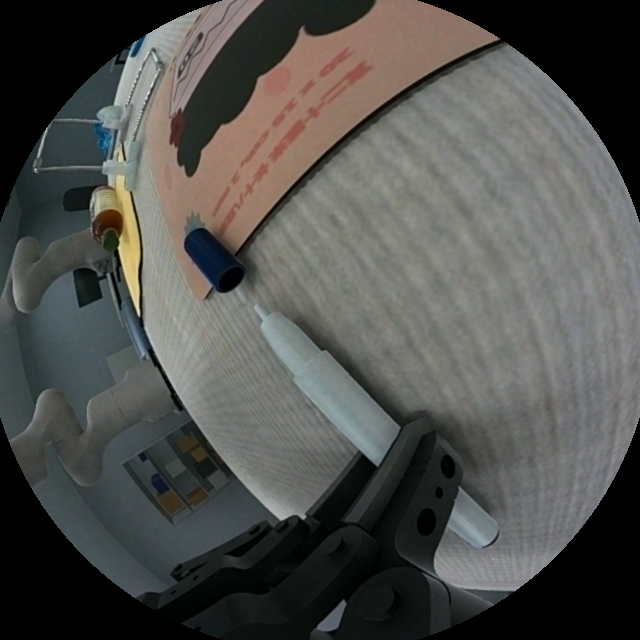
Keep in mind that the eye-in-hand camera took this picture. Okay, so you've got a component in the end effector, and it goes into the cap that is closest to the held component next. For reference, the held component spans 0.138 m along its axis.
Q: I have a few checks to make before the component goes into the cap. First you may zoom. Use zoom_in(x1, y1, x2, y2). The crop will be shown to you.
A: zoom_in(150, 210, 330, 390)
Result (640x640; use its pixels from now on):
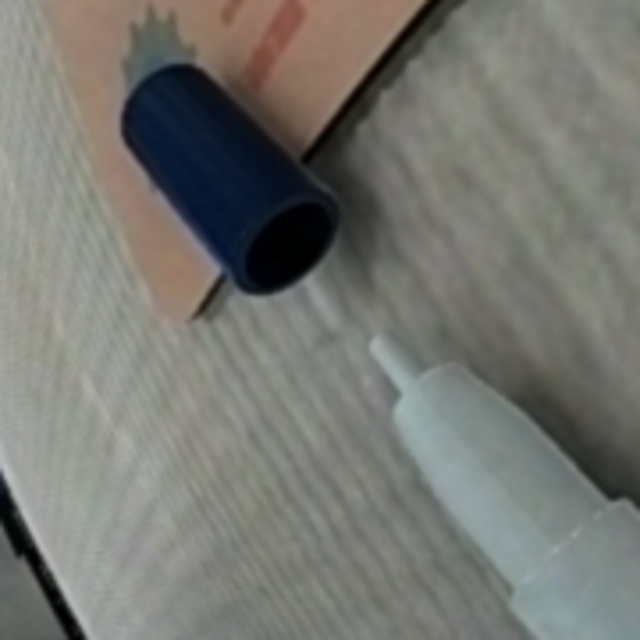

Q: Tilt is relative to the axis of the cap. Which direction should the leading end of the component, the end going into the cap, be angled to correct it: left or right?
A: left

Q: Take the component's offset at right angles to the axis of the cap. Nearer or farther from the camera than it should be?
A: nearer

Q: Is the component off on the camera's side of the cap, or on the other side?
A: the camera's side

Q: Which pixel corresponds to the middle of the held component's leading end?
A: (381, 340)

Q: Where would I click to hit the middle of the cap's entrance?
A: (288, 245)

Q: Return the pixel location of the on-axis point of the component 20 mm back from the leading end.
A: (518, 497)

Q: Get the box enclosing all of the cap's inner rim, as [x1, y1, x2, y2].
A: [244, 202, 330, 287]

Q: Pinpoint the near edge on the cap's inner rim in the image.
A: (267, 222)

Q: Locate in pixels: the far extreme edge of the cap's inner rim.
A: (307, 266)

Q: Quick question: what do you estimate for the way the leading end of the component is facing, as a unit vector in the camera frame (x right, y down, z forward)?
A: [-0.67, -0.71, 0.21]

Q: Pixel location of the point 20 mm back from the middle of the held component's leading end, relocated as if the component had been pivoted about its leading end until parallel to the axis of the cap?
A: (526, 488)

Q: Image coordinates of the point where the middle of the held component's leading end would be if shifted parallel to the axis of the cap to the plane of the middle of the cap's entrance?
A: (270, 221)

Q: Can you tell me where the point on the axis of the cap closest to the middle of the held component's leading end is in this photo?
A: (395, 360)
